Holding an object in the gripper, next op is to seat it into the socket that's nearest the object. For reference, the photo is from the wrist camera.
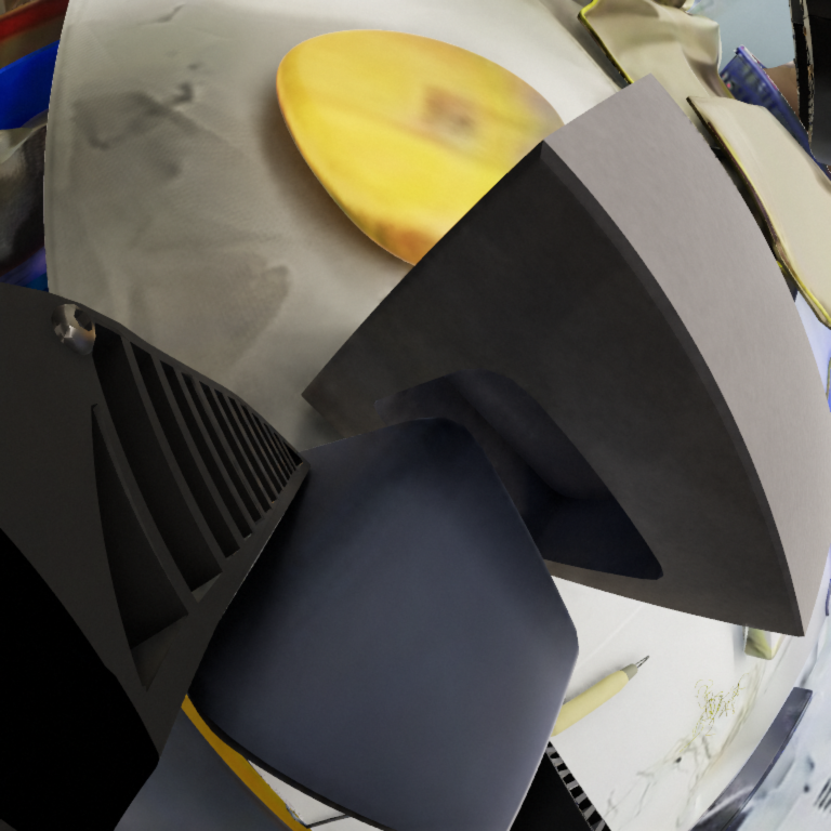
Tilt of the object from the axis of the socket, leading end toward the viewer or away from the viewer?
Away

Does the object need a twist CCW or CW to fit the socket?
It needs an 8° twist CCW.

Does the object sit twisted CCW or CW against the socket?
It sits twisted 8° CW.

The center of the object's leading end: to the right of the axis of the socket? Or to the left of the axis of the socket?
Left

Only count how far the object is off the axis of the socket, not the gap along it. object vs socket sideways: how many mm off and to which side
6.0 mm, left

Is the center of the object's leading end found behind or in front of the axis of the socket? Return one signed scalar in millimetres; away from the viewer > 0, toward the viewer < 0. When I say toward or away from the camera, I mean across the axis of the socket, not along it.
-0.1

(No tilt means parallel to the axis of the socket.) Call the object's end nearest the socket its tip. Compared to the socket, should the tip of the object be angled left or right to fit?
Right.

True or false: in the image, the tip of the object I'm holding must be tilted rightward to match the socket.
True

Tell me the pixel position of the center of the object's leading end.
[431, 557]

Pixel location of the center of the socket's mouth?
[513, 492]

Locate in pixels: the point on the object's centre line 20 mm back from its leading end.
[376, 634]

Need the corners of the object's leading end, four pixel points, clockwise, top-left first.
[278, 456], [458, 393], [600, 649], [417, 628]

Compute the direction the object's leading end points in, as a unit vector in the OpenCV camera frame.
[0.51, -0.53, 0.68]

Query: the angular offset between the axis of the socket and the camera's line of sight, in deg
71

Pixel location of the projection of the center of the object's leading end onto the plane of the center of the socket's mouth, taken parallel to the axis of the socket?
[491, 477]

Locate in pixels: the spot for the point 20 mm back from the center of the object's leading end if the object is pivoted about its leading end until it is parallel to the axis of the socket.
[369, 633]
